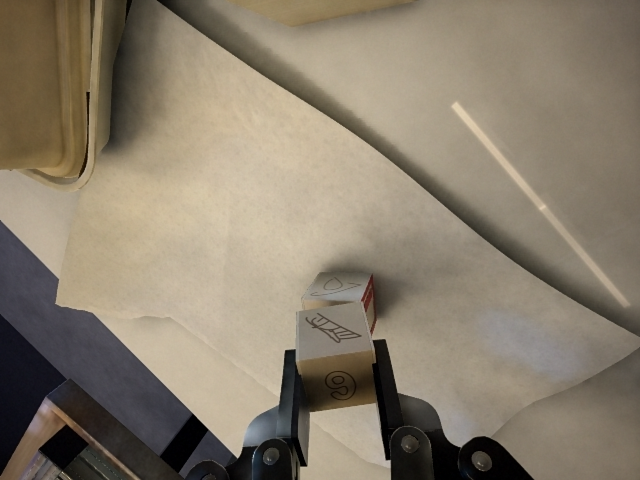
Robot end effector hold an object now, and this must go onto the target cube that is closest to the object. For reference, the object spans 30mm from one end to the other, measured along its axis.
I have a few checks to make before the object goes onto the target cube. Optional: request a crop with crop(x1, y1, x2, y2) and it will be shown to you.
crop(240, 270, 400, 430)
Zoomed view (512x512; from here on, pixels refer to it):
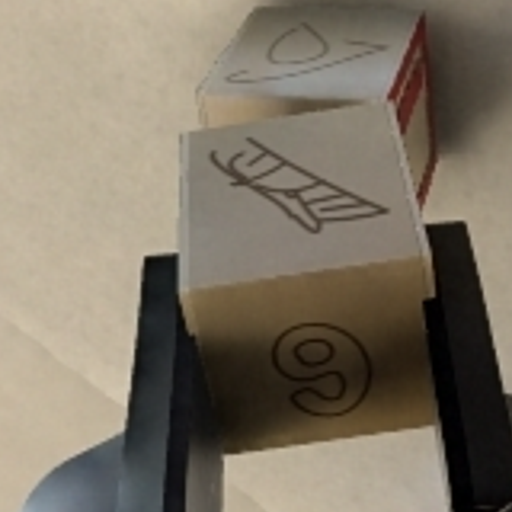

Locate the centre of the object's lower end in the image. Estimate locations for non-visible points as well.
(300, 195)

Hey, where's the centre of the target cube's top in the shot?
(299, 181)

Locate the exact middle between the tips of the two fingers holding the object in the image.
(316, 283)

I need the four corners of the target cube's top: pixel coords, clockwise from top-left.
(195, 91), (387, 101), (404, 271), (222, 253)

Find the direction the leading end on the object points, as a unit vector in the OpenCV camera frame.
[-0.05, -0.45, 0.89]

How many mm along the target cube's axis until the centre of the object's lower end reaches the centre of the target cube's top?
7.8 mm

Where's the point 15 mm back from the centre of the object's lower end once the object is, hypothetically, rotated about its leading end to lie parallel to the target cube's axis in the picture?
(268, 262)

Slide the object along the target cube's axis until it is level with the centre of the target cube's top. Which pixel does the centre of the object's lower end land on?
(314, 164)

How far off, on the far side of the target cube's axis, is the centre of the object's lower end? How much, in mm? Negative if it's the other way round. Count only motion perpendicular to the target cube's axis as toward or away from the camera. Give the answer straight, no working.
-4.1

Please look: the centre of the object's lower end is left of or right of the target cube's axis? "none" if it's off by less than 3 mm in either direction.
none

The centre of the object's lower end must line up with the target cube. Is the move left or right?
Left

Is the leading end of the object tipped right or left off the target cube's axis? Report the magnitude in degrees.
21 degrees left

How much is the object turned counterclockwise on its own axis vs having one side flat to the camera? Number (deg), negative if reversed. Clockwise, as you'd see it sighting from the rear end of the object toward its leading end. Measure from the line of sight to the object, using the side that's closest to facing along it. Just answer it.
2

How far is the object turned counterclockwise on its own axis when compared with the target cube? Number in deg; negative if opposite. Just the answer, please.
0

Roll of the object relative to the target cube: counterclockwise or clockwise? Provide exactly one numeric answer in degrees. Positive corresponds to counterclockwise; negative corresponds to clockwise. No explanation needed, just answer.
0
